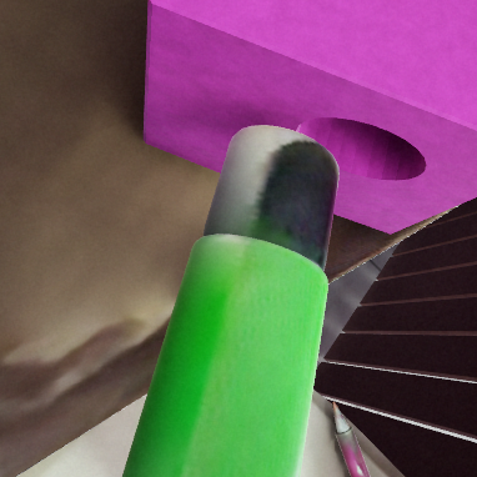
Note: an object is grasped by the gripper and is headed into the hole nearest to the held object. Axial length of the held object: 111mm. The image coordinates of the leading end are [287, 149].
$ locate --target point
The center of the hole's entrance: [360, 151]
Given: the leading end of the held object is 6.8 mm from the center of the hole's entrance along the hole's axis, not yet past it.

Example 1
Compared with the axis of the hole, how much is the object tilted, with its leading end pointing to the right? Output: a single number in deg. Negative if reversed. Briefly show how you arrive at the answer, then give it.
Leading end at [287, 149]
30 mm back along its center line: [246, 328]
If it were straight, that would be at [235, 330]
The difference has a component of 12.9 px to the right
At about 7.15 px/mm, that's 12.9 / 7.15 = 1.8 mm
Its rear end leans asin(1.8 / 30) = 3° that way, so its leading end points to the left
Final answer: -3
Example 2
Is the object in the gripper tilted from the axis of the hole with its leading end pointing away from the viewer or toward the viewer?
Away
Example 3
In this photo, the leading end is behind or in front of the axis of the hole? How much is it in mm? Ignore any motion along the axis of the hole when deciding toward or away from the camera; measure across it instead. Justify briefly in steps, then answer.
Leading end at [287, 149], hole at [360, 151]
Gap along the axis ≈ 6.8 mm
Pushed straight in, it lands at [296, 115]
Its miss has a component of 20.7 px toward the viewer
Scale that way ≈ 2.79 px/mm
Offset = 20.7 / 2.79 = 7.4 mm
Final answer: 7.4 mm in front
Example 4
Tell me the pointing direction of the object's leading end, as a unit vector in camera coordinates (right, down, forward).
[0.22, -0.84, 0.49]
